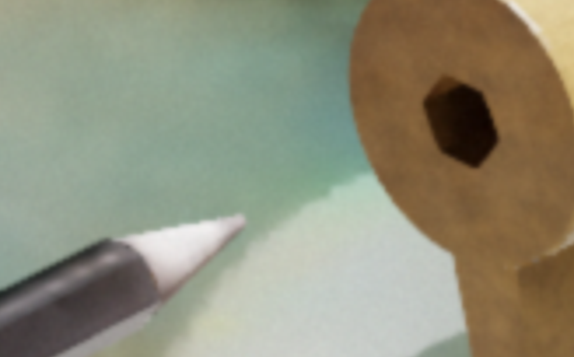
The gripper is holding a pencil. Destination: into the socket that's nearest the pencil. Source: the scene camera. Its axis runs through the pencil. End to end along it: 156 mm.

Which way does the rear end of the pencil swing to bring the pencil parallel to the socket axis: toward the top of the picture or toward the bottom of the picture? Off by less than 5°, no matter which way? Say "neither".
neither

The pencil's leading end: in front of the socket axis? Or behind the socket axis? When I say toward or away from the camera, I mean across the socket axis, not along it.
in front

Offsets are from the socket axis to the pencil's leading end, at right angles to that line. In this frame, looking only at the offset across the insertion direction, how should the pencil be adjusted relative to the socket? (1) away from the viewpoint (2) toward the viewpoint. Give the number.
1
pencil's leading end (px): (242, 221)
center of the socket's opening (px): (460, 121)
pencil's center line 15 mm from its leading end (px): (103, 292)
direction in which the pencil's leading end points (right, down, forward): [0.70, -0.33, 0.63]
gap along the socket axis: 26 mm
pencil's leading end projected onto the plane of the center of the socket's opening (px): (469, 113)
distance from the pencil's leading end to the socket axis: 2 mm
